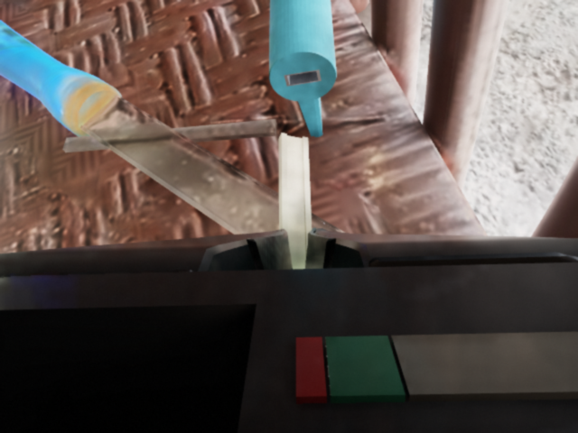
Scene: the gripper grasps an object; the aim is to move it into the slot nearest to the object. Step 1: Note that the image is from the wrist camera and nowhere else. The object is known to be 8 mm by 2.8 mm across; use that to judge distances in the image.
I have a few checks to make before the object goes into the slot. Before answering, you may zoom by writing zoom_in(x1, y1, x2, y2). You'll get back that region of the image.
zoom_in(160, 40, 390, 270)
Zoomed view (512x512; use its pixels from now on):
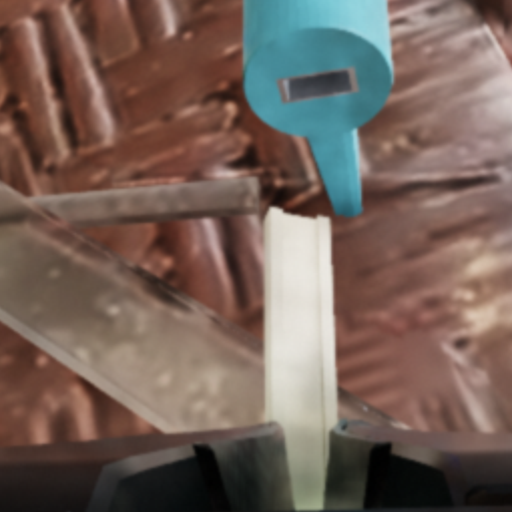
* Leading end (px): x=296, y=218
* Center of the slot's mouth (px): x=317, y=85
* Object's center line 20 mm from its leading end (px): x=299, y=353
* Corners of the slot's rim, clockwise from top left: x=282, y=80, x=348, y=69, x=352, y=90, x=288, y=100
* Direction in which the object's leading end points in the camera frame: [-0.01, -0.89, 0.46]
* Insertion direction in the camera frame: [-0.01, -0.87, 0.50]
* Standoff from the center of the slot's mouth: 23.2 mm
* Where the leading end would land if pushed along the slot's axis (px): x=294, y=88
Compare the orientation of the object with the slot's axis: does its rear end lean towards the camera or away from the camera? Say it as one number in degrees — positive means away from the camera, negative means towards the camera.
2
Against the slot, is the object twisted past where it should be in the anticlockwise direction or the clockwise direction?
clockwise
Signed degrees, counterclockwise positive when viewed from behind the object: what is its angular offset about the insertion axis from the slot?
-29
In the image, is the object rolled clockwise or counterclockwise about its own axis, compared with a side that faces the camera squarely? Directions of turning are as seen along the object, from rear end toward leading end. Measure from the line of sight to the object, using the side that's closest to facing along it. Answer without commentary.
Clockwise
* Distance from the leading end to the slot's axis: 3.3 mm
